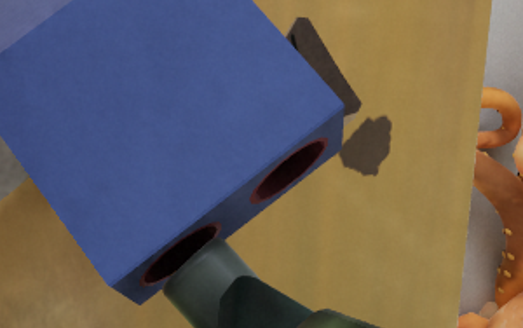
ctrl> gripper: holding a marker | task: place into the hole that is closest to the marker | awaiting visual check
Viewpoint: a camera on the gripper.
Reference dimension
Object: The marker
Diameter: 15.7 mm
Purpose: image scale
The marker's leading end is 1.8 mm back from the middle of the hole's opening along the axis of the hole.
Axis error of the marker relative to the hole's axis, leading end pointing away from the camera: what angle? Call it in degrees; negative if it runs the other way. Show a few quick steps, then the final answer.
If it were straight, the marker would be seen about 77° from end-on
It's seen about 89° from end-on
Its back end leans 89 - 77 = 12° farther from the camera, so its leading end points closer to the camera
Answer: -12

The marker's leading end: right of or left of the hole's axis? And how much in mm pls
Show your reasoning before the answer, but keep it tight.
Leading end at [188, 260], hole at [181, 254]
Gap along the axis ≈ 1.8 mm
Pushed straight in, it lands at [182, 253]
Its miss has a component of 2.0 px right
Scale that way ≈ 5.14 px/mm
Offset = 2.0 / 5.14 = 0.4 mm
Answer: right, 0.4 mm
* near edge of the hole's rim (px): [174, 245]
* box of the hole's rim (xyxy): [144, 225, 216, 283]
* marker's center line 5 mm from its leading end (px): [205, 279]
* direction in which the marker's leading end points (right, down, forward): [-0.68, -0.73, 0.09]
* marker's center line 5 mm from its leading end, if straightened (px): [203, 281]
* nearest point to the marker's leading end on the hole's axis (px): [186, 262]
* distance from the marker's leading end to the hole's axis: 0.4 mm
